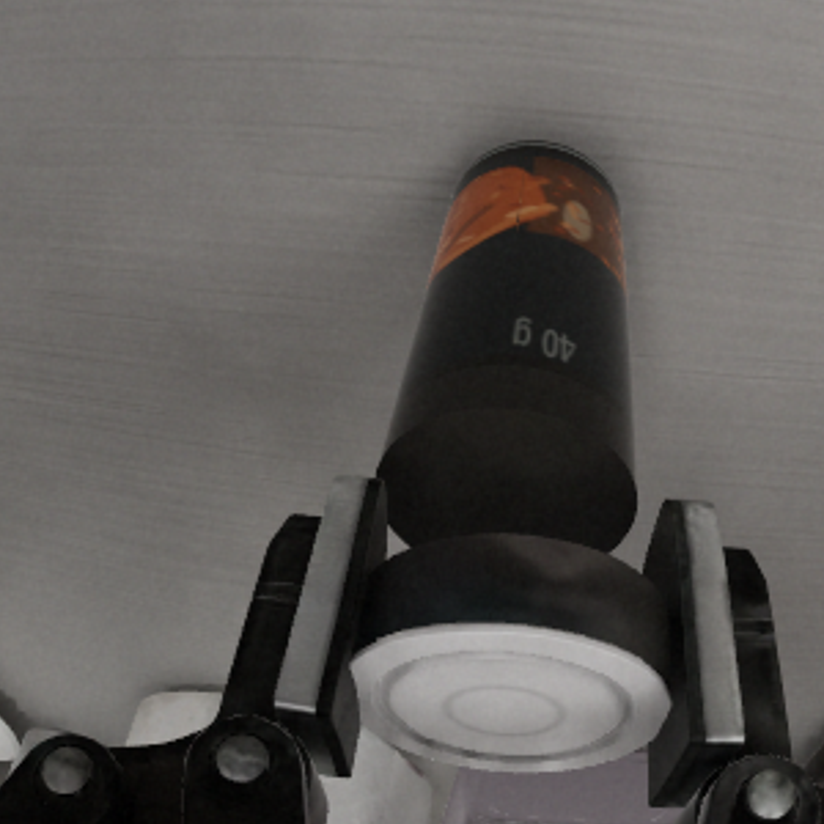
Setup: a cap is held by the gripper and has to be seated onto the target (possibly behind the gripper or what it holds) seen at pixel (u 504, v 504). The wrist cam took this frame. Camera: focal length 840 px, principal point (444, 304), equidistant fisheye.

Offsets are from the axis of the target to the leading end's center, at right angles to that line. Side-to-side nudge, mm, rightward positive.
-2.9 mm

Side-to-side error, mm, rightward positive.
2.9 mm

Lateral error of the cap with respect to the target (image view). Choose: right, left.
Right

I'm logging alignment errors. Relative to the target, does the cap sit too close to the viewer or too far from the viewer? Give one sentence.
It sits too close to the viewer.

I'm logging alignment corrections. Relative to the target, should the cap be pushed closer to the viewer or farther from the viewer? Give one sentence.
It should be pushed farther from the viewer.

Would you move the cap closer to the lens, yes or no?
No
